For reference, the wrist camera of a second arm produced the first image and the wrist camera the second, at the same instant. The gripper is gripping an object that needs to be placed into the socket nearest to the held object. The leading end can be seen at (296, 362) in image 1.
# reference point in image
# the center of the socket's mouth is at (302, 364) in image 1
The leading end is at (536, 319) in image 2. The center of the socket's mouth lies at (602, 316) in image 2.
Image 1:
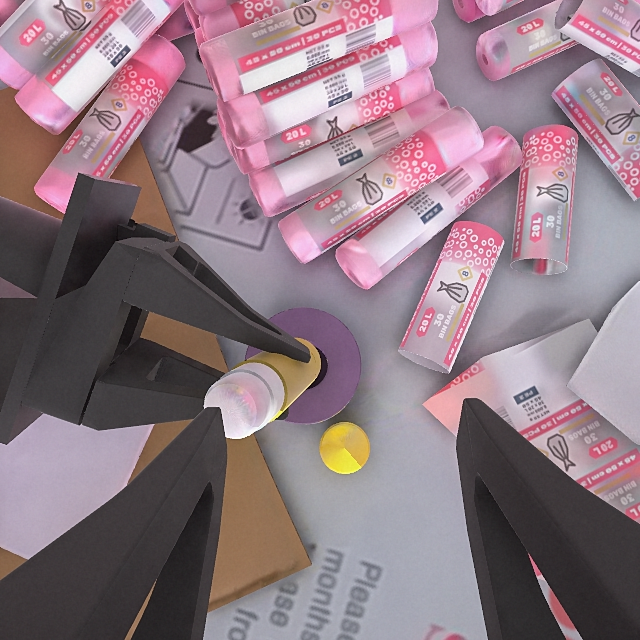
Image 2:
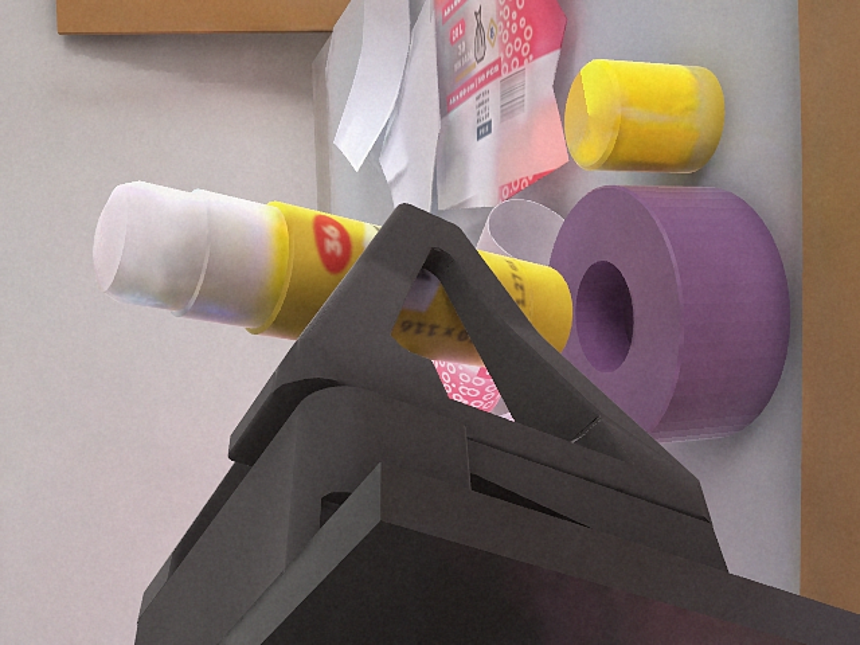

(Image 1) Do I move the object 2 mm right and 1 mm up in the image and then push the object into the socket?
No. Swing the object's rear end 9° right and 16° up in the image, pivoting on its leading end. Then make that move, and push it straight in.
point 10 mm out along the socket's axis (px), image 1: (301, 362)
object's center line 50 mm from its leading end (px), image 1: (268, 382)
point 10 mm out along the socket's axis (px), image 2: (565, 318)
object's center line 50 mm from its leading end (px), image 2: (346, 283)
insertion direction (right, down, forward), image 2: [0.94, -0.04, 0.33]
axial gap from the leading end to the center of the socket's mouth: 18 mm
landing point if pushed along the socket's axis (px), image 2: (607, 317)
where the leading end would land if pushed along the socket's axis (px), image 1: (299, 366)
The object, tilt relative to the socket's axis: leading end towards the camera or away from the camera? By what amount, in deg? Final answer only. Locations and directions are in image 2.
away, 16°
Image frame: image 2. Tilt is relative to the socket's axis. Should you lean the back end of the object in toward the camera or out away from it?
away
